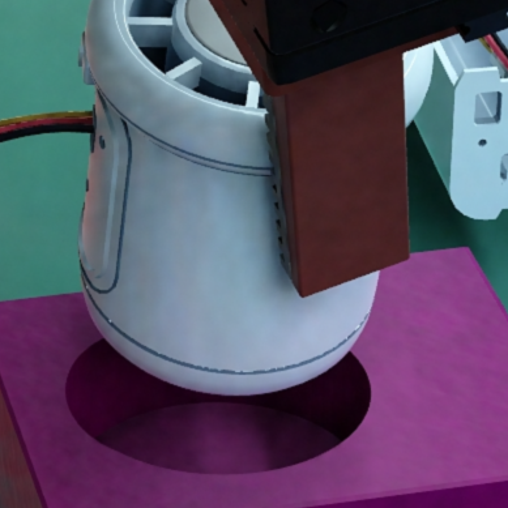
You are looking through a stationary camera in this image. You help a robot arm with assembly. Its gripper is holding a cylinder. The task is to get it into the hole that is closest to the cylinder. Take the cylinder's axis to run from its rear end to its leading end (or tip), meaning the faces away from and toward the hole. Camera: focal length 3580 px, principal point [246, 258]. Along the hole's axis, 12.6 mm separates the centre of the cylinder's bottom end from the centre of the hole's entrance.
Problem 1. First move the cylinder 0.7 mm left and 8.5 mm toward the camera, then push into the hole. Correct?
No. Tilt the cylinder's rear end 5 deg left and 12 deg away from the camera, pivoting on its leading end. Then make that move, and guide it straight in.
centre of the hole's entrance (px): [218, 388]
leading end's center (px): [224, 300]
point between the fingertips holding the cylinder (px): [271, 133]
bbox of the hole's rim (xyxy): [66, 309, 371, 474]
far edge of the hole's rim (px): [219, 308]
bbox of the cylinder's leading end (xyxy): [85, 206, 362, 400]
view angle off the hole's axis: 57 deg
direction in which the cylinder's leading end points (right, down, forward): [-0.10, 0.72, 0.68]
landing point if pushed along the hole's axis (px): [222, 362]
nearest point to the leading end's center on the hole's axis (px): [219, 326]
